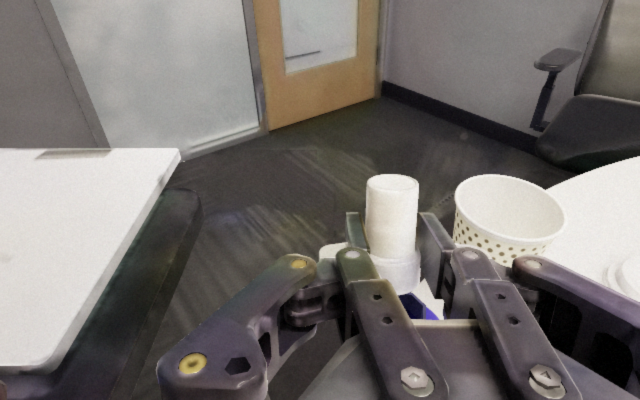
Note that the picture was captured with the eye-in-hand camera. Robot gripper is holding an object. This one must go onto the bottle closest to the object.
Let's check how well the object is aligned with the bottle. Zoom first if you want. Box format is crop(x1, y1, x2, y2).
crop(280, 140, 500, 360)
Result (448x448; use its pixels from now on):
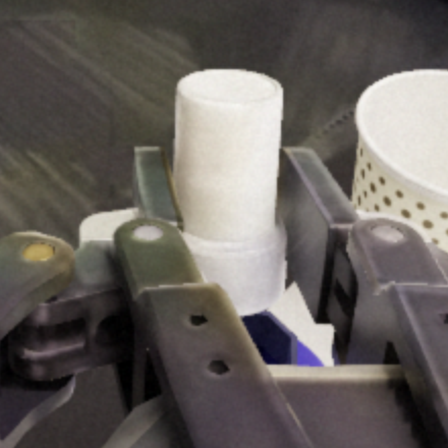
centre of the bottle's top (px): [249, 344]
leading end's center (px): [219, 279]
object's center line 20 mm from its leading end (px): [223, 201]
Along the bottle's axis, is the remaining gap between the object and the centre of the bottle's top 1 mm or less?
no
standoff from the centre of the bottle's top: 15.9 mm
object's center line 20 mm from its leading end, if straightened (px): [226, 214]
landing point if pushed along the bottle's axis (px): [214, 324]
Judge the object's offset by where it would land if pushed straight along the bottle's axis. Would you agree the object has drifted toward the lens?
No
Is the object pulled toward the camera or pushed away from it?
pushed
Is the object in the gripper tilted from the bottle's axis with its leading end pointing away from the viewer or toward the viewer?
toward
